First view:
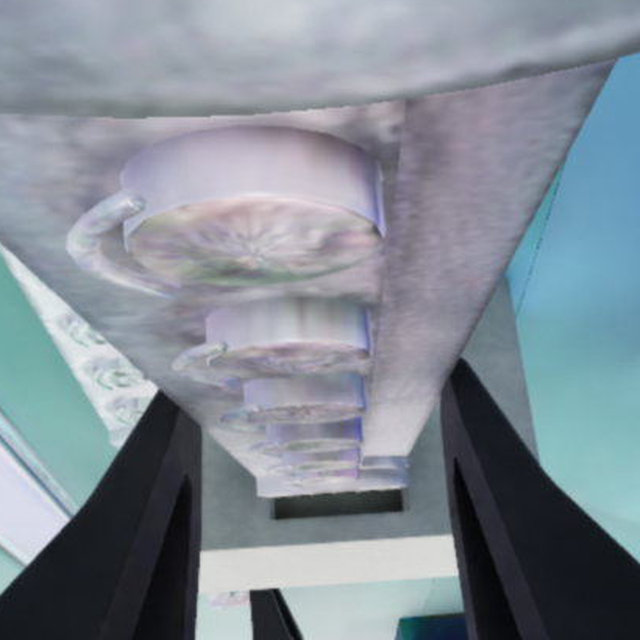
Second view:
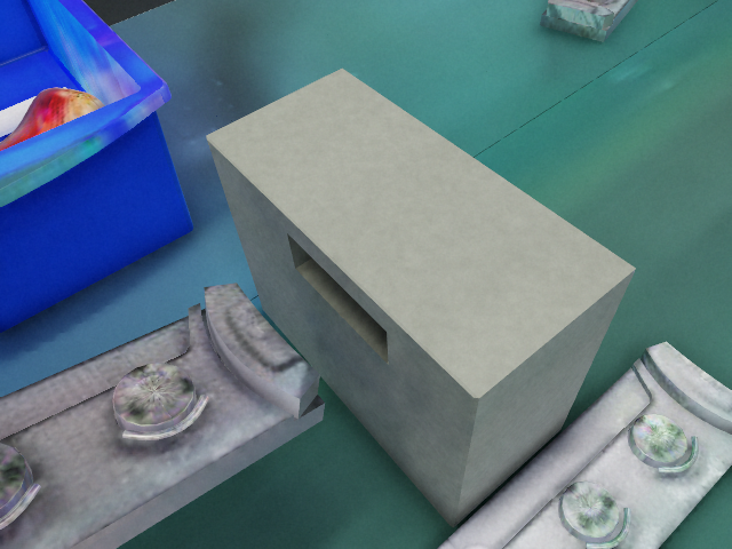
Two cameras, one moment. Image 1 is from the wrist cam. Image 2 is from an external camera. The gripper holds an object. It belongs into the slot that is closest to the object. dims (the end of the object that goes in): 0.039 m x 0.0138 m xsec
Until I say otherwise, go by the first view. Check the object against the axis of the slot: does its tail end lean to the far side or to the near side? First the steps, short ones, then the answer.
If it were straight, the object would be seen about 20° from end-on
It's seen about 6° from end-on
Its tail end leans 20 - 6 = 14° to the near side, so its leading end points to the far side
So: near side
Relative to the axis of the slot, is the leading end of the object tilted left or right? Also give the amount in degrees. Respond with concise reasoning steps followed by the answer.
Leading end at [332, 466]
50 mm back along its center line: [327, 442]
If it were straight, that would be at [329, 387]
The difference has a component of 3.5 px left
At about 4.65 px/mm, that's 3.5 / 4.65 = 0.8 mm
Its tail end leans asin(0.8 / 50) = 1° that way, so its leading end points right
So: right, 1°
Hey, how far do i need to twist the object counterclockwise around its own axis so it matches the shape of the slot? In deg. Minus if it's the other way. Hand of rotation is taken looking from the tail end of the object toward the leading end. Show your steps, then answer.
Across its leading end, its midline runs from [259, 471] to [405, 461]
Matched to the slot, that would run from [259, 471] to [405, 462]
So it's rolled about 0°
So: 0
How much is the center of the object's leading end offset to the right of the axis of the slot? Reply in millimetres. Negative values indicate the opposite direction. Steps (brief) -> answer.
Leading end at [332, 466], slot at [339, 490]
Gap along the axis ≈ 19.3 mm
Pushed straight in, it lands at [333, 490]
Its miss has a component of 6.0 px left
Scale that way ≈ 3.51 px/mm
Offset = 6.0 / 3.51 = 1.7 mm
So: -1.7
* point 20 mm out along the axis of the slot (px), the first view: [338, 466]
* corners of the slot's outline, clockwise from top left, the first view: [268, 470], [405, 462], [410, 511], [269, 520]
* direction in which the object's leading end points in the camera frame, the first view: [-0.01, 0.25, 0.97]
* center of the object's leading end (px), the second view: [275, 345]
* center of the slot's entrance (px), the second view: [336, 296]
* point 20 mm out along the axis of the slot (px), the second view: [268, 341]
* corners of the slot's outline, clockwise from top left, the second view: [286, 232], [386, 331], [388, 365], [295, 268]
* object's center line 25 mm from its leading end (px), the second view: [176, 395]
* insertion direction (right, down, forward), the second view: [0.78, -0.52, 0.36]
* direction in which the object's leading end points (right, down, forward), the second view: [0.75, -0.36, 0.55]
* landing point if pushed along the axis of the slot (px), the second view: [340, 301]
